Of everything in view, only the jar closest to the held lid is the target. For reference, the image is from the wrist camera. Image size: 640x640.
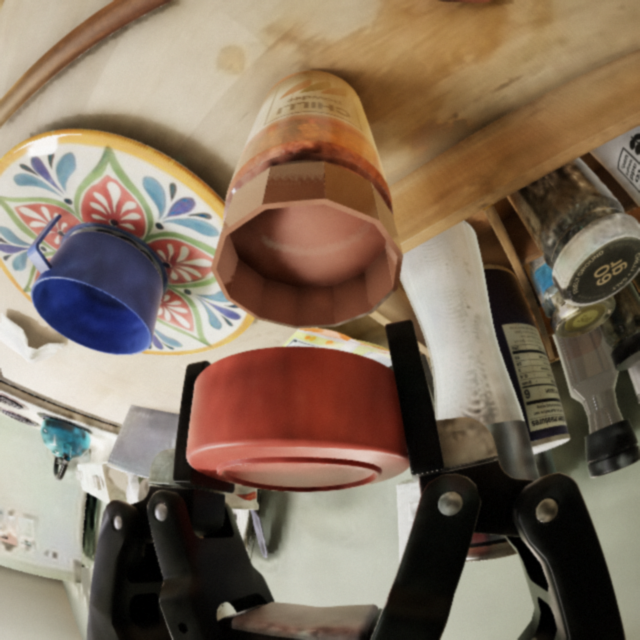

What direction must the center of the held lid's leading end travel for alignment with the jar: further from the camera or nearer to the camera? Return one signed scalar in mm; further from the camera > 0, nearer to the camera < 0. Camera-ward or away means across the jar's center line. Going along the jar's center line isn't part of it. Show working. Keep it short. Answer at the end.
Leading end at [299, 404], jar at [306, 277]
Gap along the axis ≈ 27.1 mm
Pushed straight on, it lands at [301, 319]
Its miss has a component of 41.8 px further from the camera
Scale that way ≈ 2.12 px/mm
Offset = 41.8 / 2.12 = 19.7 mm
Answer: -19.7
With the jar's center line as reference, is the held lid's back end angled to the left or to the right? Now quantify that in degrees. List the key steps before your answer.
Leading end at [299, 404]
20 mm back along its center line: [299, 477]
If it were straight, that would be at [298, 478]
The difference has a component of 0.4 px to the right
At about 4.09 px/mm, that's 0.4 / 4.09 = 0.1 mm
Its back end leans asin(0.1 / 20) = 0° that way
Answer: 0°
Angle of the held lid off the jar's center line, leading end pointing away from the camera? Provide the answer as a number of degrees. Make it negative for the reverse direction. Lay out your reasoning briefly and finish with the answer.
If it were straight, the held lid would be seen about 72° from end-on
It's seen about 66° from end-on
Its back end leans 72 - 66 = 6° nearer to the camera, so its leading end points further from the camera
Answer: 6
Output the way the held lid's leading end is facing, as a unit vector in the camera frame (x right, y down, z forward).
[-0.02, -0.78, 0.63]
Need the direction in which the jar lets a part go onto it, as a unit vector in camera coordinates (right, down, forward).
[-0.01, -0.83, 0.55]
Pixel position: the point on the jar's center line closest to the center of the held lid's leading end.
[305, 375]
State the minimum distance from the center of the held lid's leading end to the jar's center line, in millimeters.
19.7 mm
